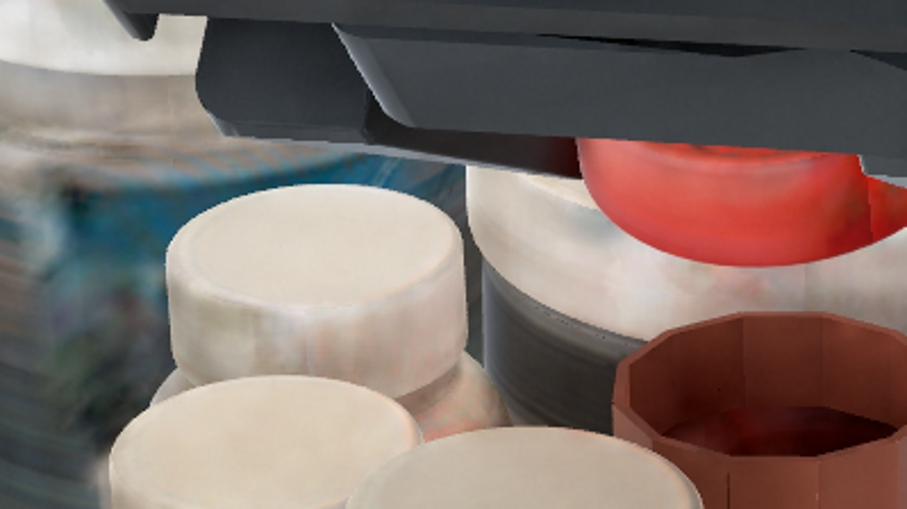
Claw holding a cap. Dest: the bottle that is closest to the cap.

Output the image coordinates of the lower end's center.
[775, 147]
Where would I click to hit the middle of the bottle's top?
[778, 384]
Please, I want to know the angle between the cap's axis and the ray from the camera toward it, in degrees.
52
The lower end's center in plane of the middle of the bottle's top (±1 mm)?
No
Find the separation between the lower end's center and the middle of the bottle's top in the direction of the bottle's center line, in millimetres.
32.2
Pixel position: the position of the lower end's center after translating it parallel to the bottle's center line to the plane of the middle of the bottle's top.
[779, 386]
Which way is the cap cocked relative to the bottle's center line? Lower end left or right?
Right
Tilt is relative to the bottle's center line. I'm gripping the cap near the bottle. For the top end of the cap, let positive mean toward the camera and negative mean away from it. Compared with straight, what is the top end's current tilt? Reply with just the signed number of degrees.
14
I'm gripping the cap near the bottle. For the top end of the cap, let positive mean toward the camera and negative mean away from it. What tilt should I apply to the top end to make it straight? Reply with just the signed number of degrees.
-14
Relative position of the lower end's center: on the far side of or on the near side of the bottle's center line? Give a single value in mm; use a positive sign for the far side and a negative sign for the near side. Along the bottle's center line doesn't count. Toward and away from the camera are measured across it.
-0.6
